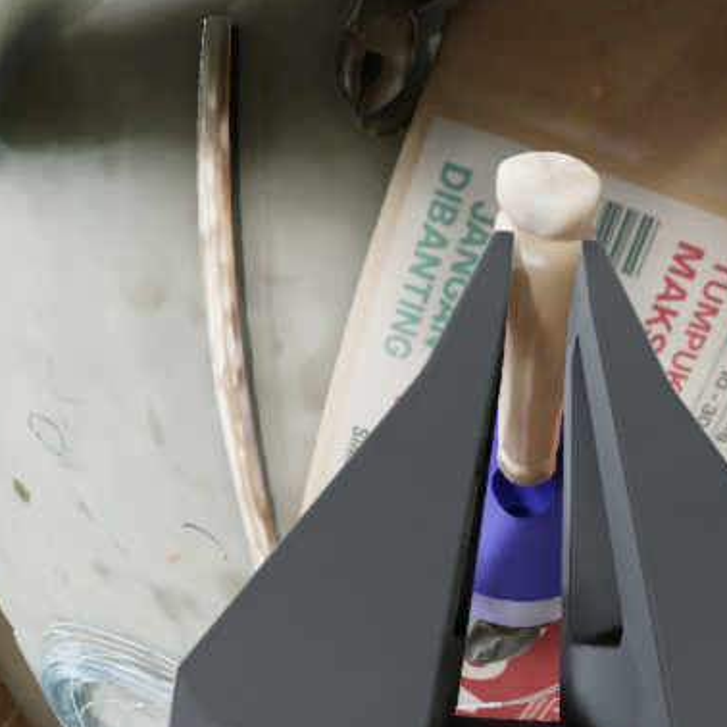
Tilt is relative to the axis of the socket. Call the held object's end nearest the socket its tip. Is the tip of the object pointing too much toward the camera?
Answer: Yes

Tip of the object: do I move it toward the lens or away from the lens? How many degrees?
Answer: Away from the lens, 9°

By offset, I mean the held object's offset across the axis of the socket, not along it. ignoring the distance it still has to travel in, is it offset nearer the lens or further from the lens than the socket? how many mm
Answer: further from the lens, 5.1 mm

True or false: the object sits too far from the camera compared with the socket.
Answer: True

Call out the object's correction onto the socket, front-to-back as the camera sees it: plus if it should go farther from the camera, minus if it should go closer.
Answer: -5.1 mm
